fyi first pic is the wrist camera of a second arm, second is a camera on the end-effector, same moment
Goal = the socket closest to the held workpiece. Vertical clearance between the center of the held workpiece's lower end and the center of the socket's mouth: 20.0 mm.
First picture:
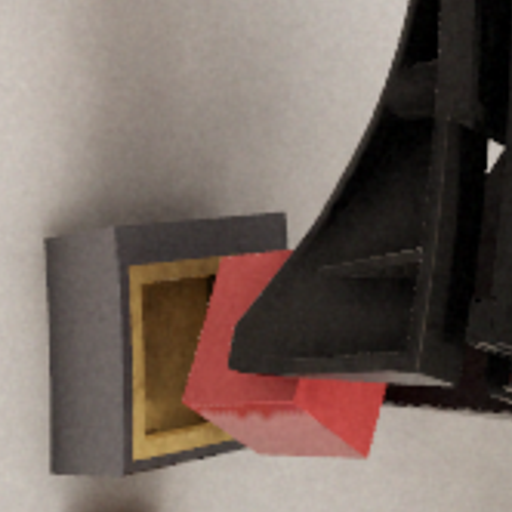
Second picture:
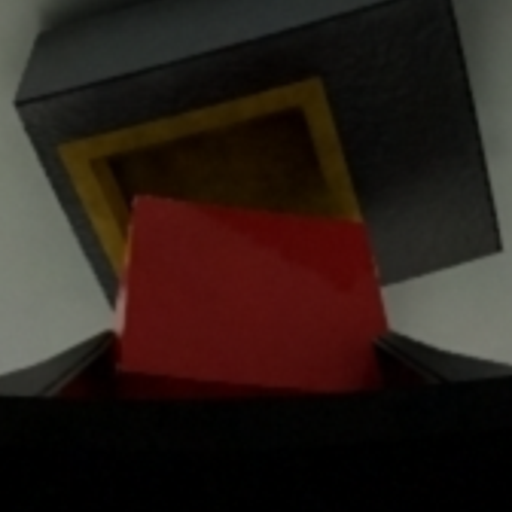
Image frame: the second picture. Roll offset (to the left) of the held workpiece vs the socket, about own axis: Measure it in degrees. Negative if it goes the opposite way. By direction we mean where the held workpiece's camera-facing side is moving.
-27
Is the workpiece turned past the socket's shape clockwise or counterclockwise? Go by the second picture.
clockwise
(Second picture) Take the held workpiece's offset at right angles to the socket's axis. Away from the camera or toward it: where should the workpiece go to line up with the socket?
Toward it
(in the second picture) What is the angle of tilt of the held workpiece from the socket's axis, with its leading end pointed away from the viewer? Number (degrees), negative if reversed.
-2
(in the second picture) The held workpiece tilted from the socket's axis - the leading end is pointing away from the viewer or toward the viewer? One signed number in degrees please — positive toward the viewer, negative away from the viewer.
+2
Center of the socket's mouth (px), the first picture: [190, 354]
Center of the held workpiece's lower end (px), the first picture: [241, 357]
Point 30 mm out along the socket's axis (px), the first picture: [268, 347]
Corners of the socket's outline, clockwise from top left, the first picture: [140, 282], [231, 271], [236, 421], [144, 440]
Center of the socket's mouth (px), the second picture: [225, 218]
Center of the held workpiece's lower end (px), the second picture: [230, 291]
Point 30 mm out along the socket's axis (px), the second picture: [229, 321]
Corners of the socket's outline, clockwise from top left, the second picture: [87, 159], [301, 104], [352, 267], [159, 314]
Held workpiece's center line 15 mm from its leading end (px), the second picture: [232, 351]
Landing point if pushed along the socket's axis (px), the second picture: [227, 225]
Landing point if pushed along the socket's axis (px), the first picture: [190, 361]
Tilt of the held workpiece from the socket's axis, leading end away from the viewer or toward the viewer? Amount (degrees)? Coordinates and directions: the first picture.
0 degrees
